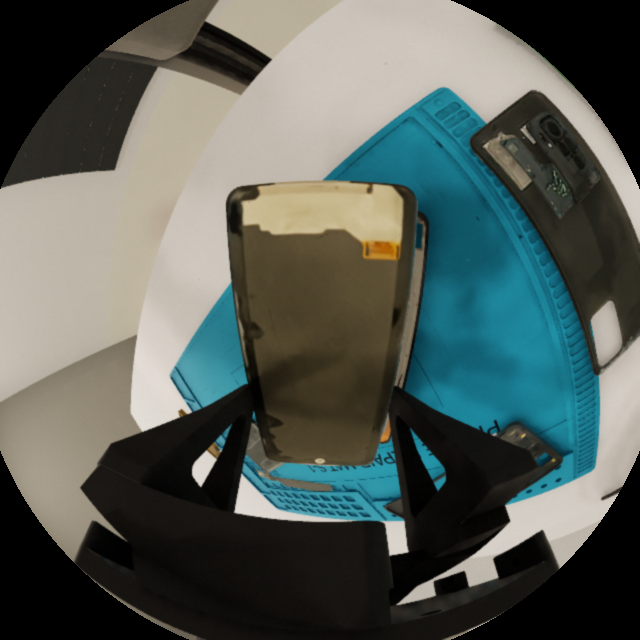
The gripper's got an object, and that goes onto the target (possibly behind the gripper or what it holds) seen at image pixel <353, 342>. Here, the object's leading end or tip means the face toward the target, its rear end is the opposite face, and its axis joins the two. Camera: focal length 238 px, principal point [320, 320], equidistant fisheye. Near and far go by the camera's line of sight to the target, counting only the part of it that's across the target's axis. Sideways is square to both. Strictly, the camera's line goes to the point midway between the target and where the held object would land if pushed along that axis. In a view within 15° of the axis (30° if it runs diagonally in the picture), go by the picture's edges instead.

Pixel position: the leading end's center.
[320, 373]
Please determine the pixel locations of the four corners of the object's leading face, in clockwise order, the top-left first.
[225, 189], [419, 188], [373, 463], [268, 459]
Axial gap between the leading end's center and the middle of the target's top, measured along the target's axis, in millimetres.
44.0 mm
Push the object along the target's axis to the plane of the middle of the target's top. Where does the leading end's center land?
[355, 336]
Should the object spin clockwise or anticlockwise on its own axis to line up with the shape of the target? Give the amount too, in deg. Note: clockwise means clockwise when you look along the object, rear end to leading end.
0 degrees
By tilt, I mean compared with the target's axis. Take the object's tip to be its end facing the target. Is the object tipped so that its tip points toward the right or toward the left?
Its tip points toward the left.
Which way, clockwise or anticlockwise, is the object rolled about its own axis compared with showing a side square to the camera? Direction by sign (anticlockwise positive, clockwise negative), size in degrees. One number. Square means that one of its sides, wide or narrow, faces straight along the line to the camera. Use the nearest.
4
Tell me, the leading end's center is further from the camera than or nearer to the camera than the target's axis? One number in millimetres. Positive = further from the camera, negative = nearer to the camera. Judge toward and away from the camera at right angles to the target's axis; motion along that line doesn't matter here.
-4.1
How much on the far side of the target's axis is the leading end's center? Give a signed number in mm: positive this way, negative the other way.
-4.1
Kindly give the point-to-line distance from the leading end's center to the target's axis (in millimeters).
4.5 mm
